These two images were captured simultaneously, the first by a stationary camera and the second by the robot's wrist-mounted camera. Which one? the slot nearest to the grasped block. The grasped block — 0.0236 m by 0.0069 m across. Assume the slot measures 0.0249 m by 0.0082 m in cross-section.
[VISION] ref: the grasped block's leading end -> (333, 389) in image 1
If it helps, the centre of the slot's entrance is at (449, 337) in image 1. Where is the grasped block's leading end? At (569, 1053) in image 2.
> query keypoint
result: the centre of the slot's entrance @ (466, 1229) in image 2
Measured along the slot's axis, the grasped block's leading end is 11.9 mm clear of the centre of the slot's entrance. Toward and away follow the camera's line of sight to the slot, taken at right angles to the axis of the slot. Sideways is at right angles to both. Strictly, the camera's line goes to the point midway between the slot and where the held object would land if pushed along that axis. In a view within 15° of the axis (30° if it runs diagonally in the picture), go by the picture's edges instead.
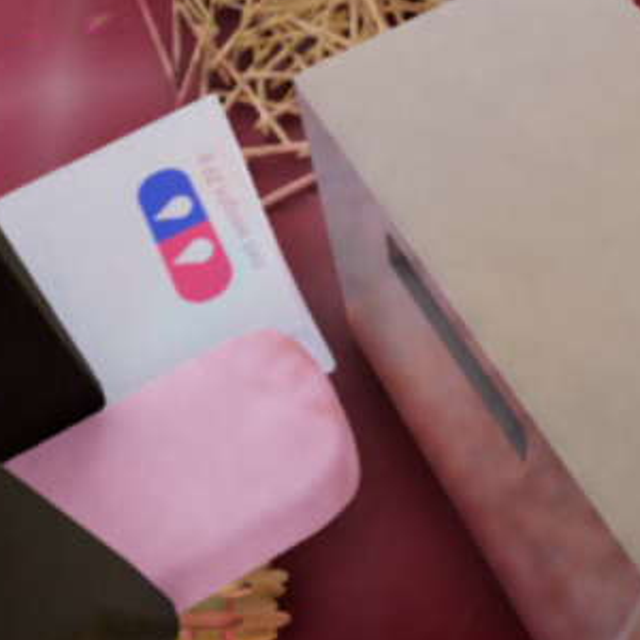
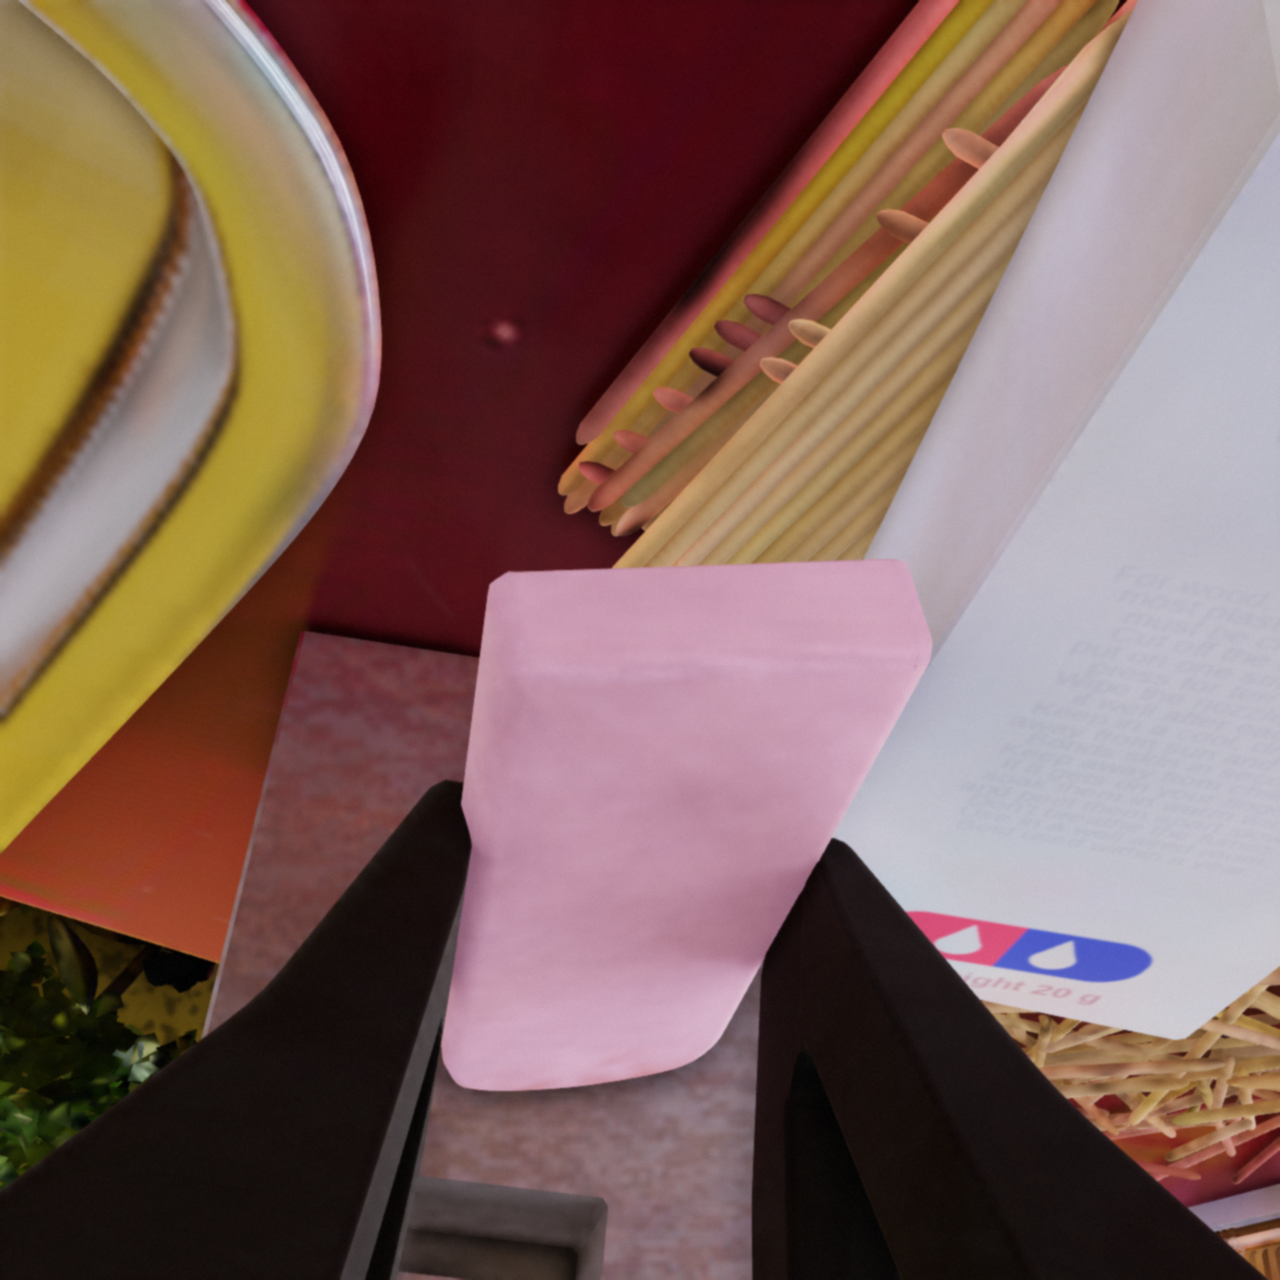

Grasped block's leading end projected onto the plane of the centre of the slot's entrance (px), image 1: (421, 341)
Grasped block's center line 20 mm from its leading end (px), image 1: (178, 477)
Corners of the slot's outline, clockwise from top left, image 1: (383, 225), (528, 433), (524, 465), (389, 263)
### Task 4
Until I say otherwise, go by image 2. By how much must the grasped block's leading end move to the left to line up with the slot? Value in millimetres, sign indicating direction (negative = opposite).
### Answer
3.3
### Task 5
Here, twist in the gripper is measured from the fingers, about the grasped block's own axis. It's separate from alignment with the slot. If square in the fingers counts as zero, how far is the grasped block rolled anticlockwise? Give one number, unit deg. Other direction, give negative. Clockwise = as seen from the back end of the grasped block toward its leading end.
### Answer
14
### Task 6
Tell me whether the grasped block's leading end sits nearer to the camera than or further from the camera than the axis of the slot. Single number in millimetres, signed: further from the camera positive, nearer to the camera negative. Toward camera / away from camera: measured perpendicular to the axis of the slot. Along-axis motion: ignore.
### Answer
14.1
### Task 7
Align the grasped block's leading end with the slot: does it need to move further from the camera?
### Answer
No
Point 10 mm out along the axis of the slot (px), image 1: (364, 383)
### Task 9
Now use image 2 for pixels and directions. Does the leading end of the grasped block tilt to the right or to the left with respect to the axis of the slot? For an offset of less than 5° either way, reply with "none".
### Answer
none
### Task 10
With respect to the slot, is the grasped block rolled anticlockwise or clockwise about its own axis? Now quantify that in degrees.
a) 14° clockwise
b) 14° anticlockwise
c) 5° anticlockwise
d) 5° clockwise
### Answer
b
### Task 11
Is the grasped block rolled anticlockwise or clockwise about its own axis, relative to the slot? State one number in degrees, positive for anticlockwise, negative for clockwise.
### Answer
14
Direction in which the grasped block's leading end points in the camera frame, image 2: [-0.16, 0.57, 0.81]
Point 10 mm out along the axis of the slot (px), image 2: (475, 1202)
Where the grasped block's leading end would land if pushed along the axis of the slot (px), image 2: (553, 1093)
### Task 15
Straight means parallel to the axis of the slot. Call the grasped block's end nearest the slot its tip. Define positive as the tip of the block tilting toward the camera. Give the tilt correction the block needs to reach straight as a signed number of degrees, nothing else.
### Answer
-2
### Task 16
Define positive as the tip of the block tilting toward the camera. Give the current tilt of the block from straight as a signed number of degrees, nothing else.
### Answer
2
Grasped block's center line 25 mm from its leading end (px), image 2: (609, 935)
